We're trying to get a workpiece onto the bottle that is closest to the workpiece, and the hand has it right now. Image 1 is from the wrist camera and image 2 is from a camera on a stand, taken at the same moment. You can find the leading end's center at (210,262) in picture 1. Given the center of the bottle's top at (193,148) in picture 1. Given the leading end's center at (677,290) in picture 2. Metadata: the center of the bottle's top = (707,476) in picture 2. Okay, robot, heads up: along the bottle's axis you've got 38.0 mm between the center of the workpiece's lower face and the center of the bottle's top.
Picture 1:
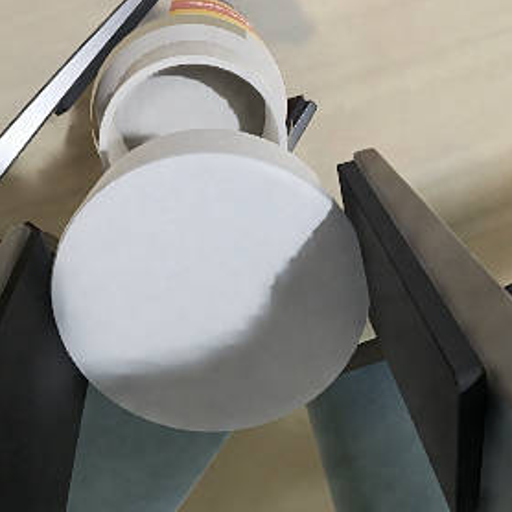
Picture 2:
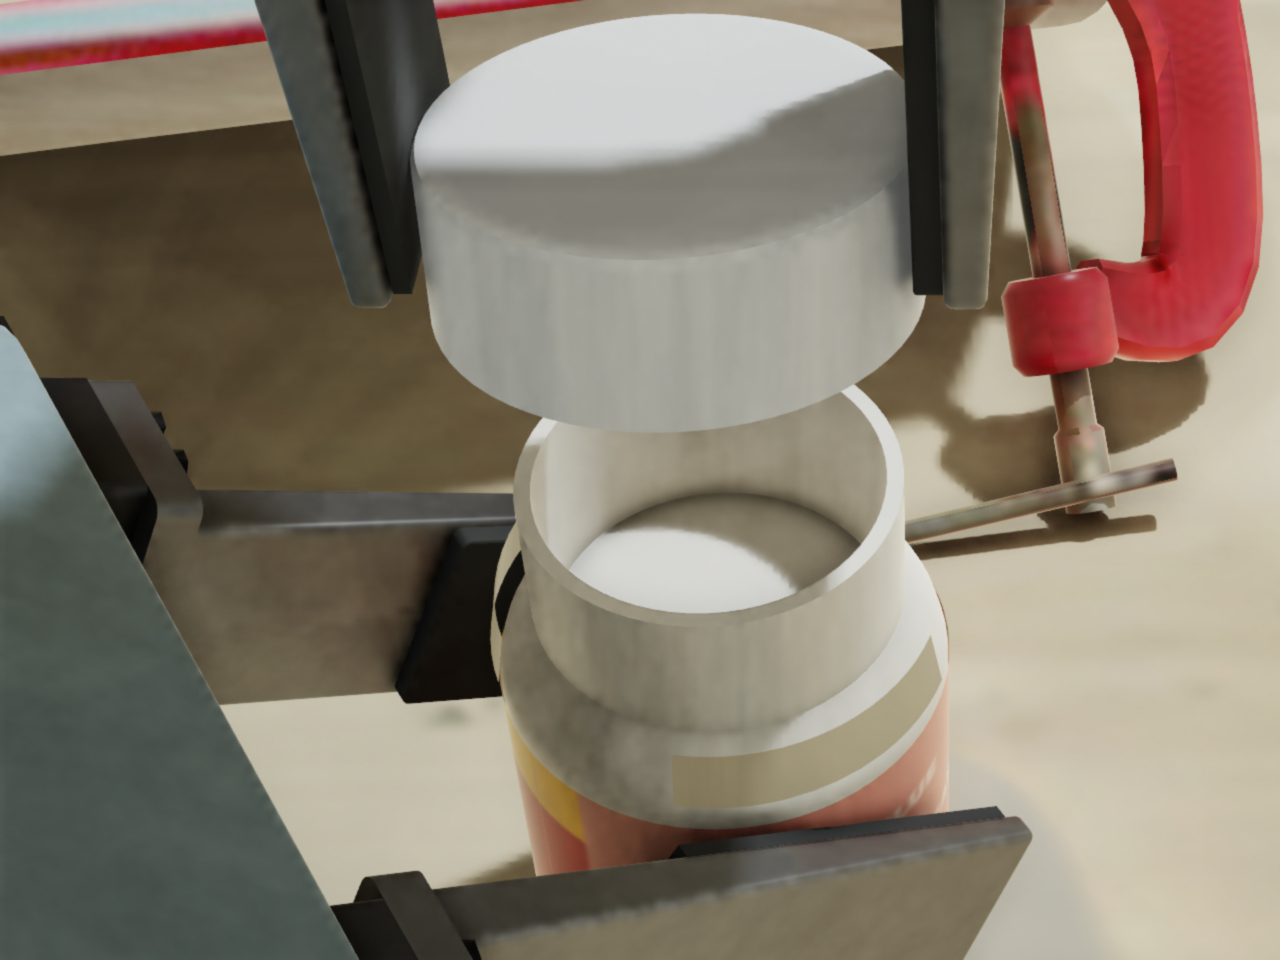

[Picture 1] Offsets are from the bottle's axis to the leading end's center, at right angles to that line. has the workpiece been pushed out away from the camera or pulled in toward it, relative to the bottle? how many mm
pushed out away from the camera, 8.6 mm
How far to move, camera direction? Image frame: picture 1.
8.6 mm toward the camera.
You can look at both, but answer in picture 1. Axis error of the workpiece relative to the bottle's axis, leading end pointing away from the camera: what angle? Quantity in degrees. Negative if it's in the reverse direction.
10
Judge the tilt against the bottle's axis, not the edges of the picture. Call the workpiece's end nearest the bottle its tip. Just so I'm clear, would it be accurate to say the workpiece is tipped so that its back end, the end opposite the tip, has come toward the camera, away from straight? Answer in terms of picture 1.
Yes
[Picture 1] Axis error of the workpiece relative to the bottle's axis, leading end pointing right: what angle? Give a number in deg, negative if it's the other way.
2
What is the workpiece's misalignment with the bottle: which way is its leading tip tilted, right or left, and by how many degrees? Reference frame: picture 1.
Right, 2 degrees
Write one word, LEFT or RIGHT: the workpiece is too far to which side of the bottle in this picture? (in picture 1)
RIGHT
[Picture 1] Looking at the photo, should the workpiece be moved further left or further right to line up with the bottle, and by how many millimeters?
Further left, 2.2 mm
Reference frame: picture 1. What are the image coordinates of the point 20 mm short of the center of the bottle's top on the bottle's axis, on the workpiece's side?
(194,183)
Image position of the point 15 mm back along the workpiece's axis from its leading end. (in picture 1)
(210,297)
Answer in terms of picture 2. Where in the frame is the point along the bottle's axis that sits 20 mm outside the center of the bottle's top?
(694,354)
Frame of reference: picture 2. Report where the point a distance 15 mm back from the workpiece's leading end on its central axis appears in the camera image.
(668,165)
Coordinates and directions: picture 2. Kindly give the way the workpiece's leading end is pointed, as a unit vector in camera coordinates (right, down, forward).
[0.07, 0.81, 0.59]
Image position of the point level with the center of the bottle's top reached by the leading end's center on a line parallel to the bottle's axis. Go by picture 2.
(703,532)
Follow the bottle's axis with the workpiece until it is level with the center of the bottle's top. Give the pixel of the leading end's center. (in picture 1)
(204,180)
